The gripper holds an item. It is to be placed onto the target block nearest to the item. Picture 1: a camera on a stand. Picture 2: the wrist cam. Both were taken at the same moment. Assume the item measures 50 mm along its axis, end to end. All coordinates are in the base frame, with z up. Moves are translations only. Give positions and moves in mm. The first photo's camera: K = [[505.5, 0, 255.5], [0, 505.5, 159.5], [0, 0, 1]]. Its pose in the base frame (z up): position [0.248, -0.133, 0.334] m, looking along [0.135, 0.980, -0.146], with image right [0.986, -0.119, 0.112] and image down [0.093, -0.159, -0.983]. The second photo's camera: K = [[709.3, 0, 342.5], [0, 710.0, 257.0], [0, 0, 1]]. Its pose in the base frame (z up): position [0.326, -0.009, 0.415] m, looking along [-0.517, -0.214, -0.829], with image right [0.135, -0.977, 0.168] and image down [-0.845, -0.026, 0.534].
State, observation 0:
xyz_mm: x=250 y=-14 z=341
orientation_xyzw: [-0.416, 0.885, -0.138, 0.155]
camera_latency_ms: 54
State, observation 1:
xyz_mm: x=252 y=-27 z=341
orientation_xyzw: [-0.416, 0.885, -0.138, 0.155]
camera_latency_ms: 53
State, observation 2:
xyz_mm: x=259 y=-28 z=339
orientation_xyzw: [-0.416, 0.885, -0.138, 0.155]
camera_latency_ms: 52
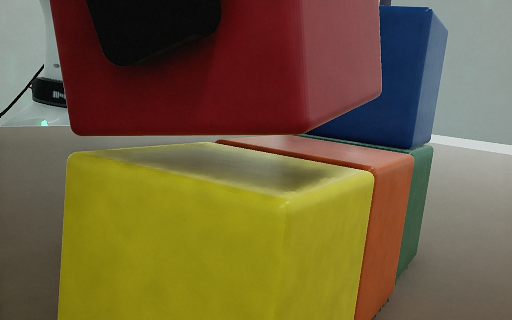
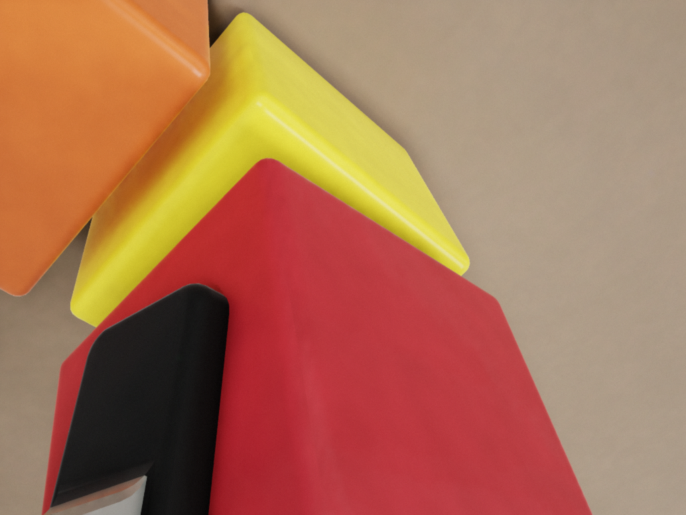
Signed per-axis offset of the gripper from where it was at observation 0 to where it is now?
x=9 y=-14 z=-2
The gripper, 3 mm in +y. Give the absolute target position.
x=259 y=-25 z=339
